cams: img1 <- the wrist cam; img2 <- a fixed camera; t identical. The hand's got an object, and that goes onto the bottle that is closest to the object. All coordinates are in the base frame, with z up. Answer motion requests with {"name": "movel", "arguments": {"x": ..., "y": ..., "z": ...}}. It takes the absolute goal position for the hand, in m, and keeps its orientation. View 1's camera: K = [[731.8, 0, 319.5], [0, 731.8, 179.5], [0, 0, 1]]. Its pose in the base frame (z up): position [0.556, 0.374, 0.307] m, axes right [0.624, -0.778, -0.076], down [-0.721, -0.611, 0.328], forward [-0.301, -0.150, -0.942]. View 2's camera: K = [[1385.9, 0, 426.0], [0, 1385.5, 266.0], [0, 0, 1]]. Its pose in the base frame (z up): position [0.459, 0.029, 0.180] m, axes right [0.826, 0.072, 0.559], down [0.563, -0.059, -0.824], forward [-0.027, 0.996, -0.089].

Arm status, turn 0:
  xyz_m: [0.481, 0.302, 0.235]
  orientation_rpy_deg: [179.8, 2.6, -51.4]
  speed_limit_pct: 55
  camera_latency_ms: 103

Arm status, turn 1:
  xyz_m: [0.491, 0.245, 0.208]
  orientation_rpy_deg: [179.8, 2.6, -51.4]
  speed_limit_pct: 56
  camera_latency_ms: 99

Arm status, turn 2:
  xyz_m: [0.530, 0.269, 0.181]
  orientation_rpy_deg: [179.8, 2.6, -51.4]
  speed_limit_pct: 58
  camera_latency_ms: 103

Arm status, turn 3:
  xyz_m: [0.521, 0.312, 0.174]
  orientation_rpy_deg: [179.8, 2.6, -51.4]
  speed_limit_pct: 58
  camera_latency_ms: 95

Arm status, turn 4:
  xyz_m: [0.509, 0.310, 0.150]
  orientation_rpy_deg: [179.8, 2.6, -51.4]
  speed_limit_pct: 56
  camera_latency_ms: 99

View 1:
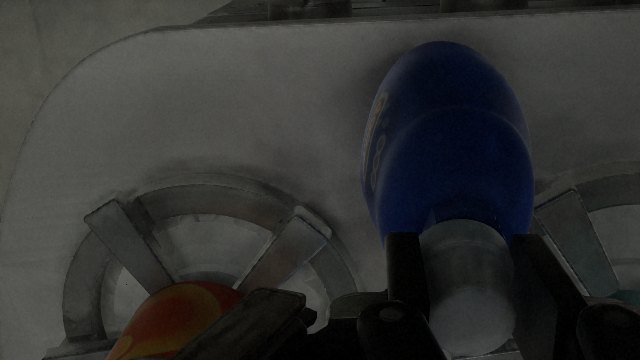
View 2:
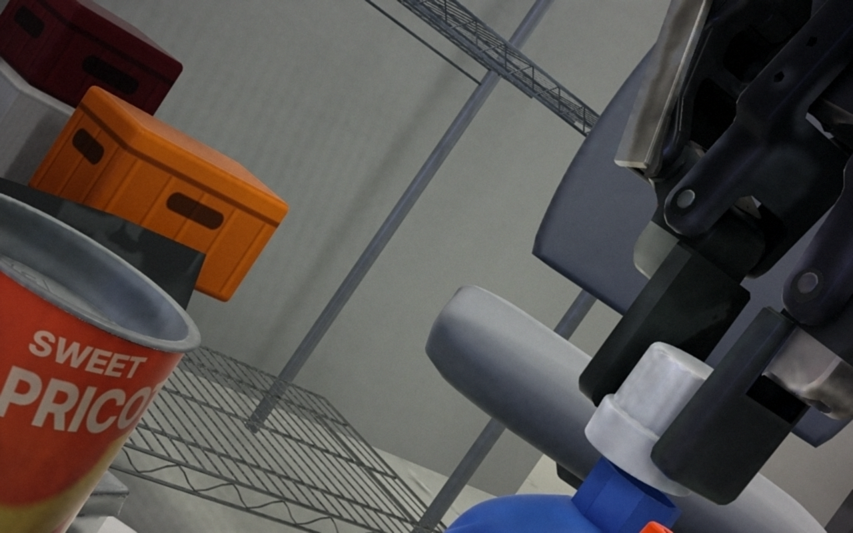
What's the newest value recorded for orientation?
[179.8, 2.6, -51.4]
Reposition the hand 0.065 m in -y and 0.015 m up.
{"name": "movel", "arguments": {"x": 0.509, "y": 0.245, "z": 0.165}}
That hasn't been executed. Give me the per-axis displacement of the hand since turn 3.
[-0.012, -0.002, -0.024]
